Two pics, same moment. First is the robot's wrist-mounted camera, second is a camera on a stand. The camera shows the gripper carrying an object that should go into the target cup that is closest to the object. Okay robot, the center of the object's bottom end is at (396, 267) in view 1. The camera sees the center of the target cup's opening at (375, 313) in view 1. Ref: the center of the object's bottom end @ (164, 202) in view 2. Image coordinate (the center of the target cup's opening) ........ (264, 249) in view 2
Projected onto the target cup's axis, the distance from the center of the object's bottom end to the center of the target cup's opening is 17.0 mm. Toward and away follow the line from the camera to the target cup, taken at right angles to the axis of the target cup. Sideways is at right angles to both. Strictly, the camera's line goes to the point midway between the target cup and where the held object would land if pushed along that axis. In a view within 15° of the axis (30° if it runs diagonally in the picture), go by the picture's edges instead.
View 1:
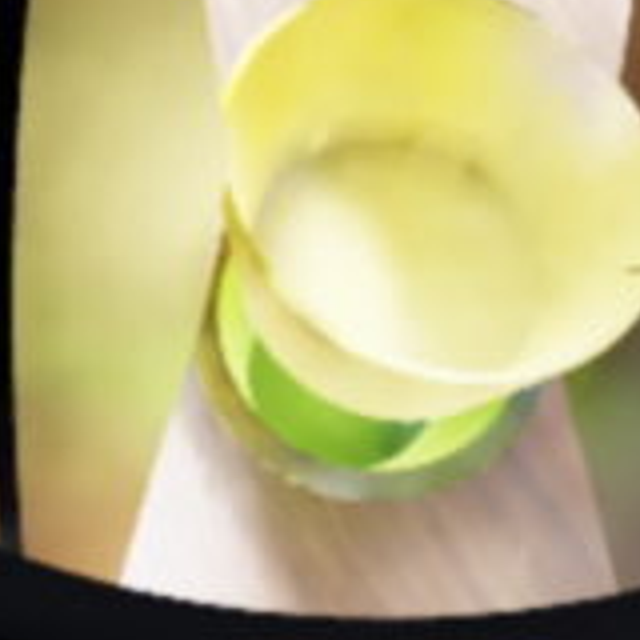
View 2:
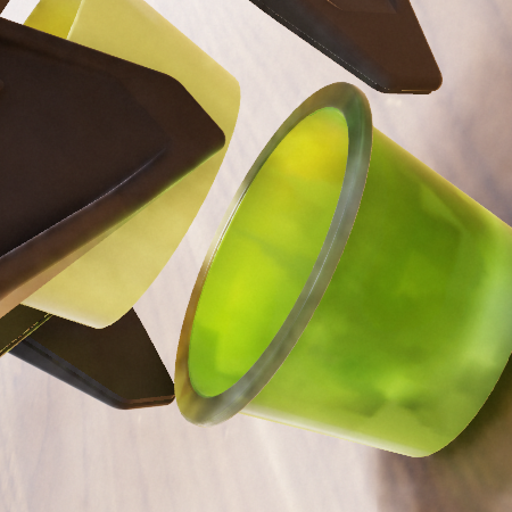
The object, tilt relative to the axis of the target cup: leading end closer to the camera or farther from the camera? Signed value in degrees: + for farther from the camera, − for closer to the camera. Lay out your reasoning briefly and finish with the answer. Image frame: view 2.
Leading end at (164, 202)
10 mm back along its center line: (106, 169)
If it were straight, that would be at (104, 174)
The difference has a component of 0.3 px farther from the camera
At about 1.53 px/mm, that's 0.3 / 1.53 = 0.2 mm
Its back end leans asin(0.2 / 10) = 1° that way, so its leading end points closer to the camera
Answer: -1
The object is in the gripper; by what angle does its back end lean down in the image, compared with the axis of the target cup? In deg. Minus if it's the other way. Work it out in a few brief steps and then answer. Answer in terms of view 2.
Leading end at (164, 202)
10 mm back along its center line: (106, 169)
If it were straight, that would be at (104, 174)
The difference has a component of 4.7 px up in the image
At about 6.81 px/mm, that's 4.7 / 6.81 = 0.7 mm
Its back end leans asin(0.7 / 10) = 4° that way, so its leading end points down in the image
Answer: -4
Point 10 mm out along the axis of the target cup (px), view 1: (388, 289)
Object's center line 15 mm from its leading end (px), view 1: (425, 213)
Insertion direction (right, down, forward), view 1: [-0.22, 0.36, 0.90]
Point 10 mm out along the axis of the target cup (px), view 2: (206, 222)
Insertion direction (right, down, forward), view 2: [0.85, 0.41, 0.32]
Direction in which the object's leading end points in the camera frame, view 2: [0.83, 0.47, 0.30]
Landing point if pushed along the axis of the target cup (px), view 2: (263, 248)
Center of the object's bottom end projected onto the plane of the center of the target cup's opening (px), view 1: (374, 311)
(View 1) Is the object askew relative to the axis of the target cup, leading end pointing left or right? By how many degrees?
0°
